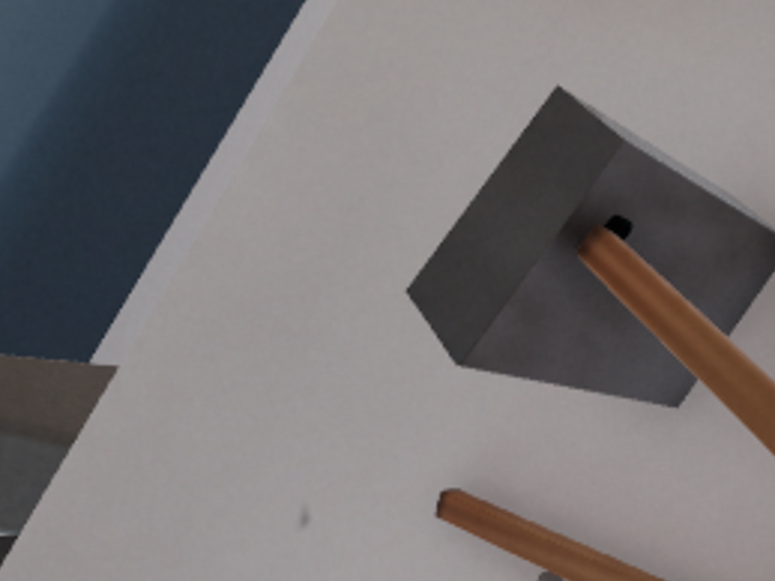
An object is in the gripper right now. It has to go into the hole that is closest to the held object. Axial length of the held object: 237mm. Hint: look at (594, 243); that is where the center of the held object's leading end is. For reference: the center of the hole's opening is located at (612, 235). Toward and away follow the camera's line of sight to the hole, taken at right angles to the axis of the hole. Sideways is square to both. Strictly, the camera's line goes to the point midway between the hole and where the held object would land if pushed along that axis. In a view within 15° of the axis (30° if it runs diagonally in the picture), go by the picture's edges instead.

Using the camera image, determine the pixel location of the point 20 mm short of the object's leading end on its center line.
(654, 300)

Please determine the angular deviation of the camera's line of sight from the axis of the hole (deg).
52

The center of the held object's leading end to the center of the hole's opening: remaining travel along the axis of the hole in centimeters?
0.12 cm

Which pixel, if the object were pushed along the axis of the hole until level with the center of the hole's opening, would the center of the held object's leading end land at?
(591, 239)

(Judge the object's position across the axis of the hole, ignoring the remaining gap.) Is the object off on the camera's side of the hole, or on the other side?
the camera's side

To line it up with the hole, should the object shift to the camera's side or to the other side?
the other side

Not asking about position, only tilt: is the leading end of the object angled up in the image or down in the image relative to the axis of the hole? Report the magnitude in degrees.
1° down

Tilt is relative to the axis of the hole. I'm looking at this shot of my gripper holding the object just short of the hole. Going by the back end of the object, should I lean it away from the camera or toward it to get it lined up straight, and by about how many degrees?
Away from the camera, 4°

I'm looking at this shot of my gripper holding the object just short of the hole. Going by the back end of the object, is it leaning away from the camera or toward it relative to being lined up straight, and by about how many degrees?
Toward the camera, 4°
